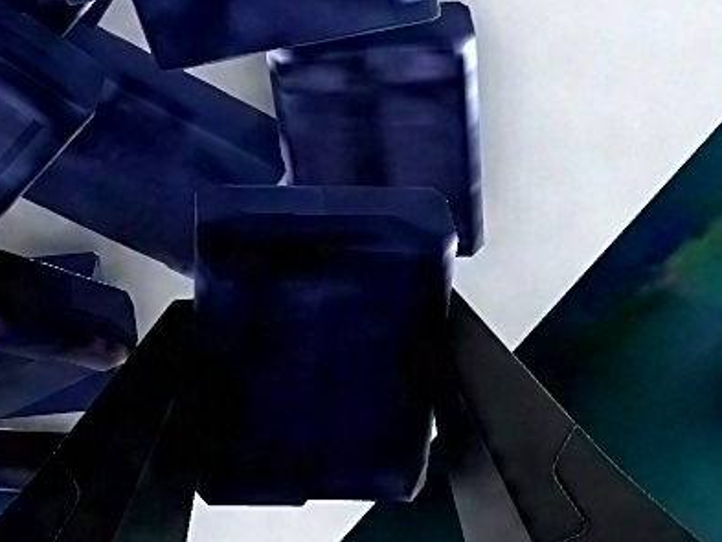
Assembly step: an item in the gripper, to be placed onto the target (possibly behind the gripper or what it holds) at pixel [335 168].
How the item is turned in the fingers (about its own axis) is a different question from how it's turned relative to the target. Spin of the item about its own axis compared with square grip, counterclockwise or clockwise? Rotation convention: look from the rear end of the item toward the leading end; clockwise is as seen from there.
clockwise

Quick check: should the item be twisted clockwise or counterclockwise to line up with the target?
counterclockwise

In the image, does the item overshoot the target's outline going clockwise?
Yes.

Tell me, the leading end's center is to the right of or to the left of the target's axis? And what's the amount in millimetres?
left, 3.3 mm

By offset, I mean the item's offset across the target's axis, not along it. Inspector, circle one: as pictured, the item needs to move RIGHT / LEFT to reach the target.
Right

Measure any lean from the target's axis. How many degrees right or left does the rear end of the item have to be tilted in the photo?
5.2° left.

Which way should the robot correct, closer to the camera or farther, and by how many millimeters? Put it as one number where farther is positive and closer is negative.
-1.9 mm

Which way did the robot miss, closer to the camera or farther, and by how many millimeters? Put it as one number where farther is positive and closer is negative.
+1.9 mm

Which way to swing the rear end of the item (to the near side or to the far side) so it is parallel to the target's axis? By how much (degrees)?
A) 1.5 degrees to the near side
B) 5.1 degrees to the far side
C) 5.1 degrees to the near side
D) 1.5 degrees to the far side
B

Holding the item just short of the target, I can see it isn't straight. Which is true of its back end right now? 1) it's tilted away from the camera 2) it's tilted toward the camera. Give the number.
2

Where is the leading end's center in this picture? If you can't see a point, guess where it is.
(309,314)

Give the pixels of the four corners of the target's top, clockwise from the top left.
(274,59), (369,52), (390,266), (306,271)

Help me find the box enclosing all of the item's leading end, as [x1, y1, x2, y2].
[192, 179, 440, 433]

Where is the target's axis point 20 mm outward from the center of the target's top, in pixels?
(334,254)

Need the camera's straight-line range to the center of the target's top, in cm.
18.4 cm

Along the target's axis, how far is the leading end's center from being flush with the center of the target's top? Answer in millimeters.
30.2 mm

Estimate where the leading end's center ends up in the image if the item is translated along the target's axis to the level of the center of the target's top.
(316,177)

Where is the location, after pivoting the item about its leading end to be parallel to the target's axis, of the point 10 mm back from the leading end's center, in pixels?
(307,371)
